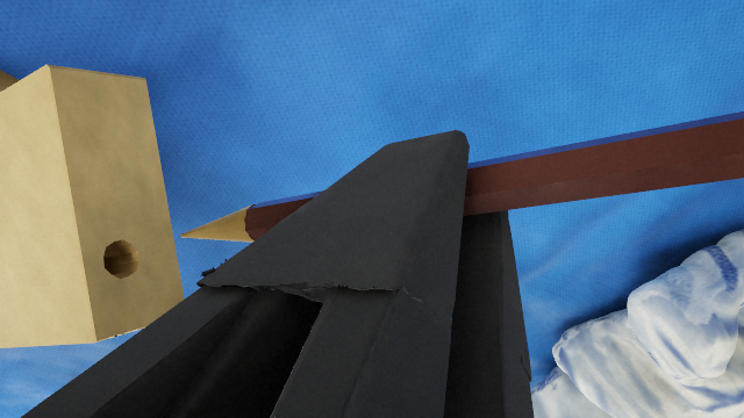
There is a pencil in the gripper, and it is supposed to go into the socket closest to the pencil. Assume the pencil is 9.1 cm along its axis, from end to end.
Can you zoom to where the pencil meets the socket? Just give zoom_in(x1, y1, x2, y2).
zoom_in(90, 90, 350, 350)
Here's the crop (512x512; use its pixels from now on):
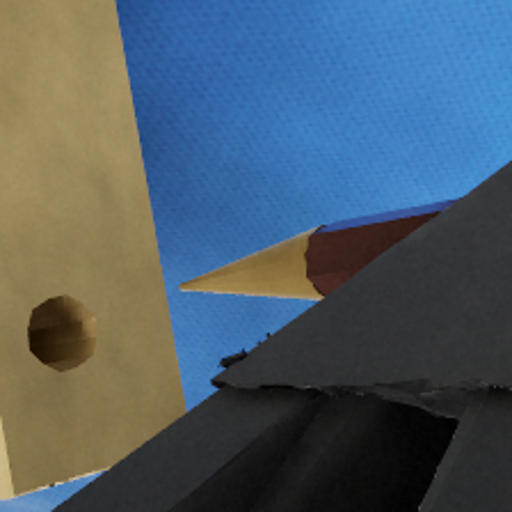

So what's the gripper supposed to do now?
Move the pencil 2 mm toward the bottom of the picture and 2 mm nearer to the camera. Then push it straight in.
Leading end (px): (181, 287)
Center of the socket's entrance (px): (63, 333)
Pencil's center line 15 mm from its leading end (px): (292, 268)
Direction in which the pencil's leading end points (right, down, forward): [-0.84, 0.13, 0.52]
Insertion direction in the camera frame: [-0.83, 0.16, 0.54]
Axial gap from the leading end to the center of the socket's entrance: 18 mm
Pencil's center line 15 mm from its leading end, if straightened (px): (288, 264)
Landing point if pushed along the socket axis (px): (72, 310)
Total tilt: 2°
